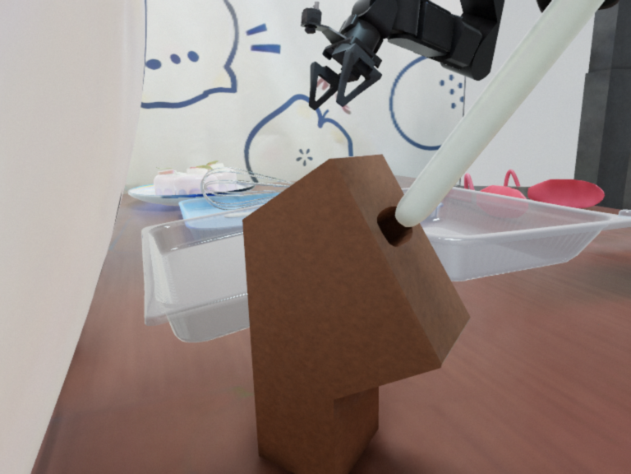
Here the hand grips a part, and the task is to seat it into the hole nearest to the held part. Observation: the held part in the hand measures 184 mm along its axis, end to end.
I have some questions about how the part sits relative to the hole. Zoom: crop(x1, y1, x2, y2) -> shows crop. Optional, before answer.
crop(290, 0, 630, 340)
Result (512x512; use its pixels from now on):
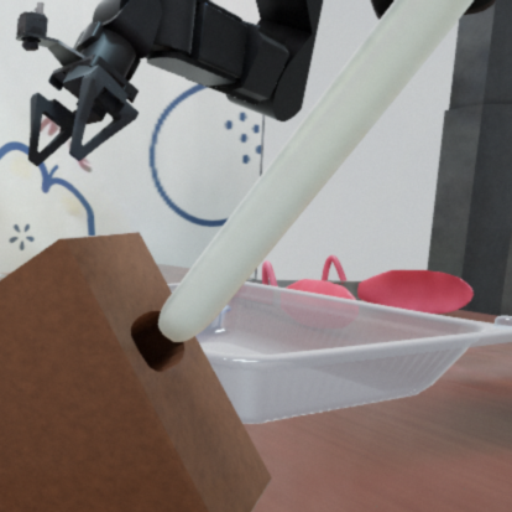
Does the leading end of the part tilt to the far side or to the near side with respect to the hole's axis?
far side
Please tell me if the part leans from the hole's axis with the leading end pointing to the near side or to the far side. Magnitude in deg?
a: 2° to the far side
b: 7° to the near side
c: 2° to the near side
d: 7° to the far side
a
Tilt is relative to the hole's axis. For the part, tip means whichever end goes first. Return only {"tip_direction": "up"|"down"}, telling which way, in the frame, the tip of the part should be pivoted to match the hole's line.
{"tip_direction": "up"}
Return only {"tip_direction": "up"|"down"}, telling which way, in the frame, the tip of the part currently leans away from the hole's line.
{"tip_direction": "down"}
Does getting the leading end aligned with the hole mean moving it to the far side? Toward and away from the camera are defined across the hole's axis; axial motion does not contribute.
yes
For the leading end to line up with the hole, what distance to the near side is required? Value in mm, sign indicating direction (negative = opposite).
-1.9
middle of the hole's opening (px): (159, 340)
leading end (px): (170, 335)
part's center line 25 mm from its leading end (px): (259, 221)
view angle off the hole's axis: 67°
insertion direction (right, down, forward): [-0.73, 0.42, 0.54]
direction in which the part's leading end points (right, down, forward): [-0.47, 0.72, 0.51]
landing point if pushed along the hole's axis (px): (156, 343)
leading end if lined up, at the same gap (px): (173, 332)
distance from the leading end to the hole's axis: 1.9 mm
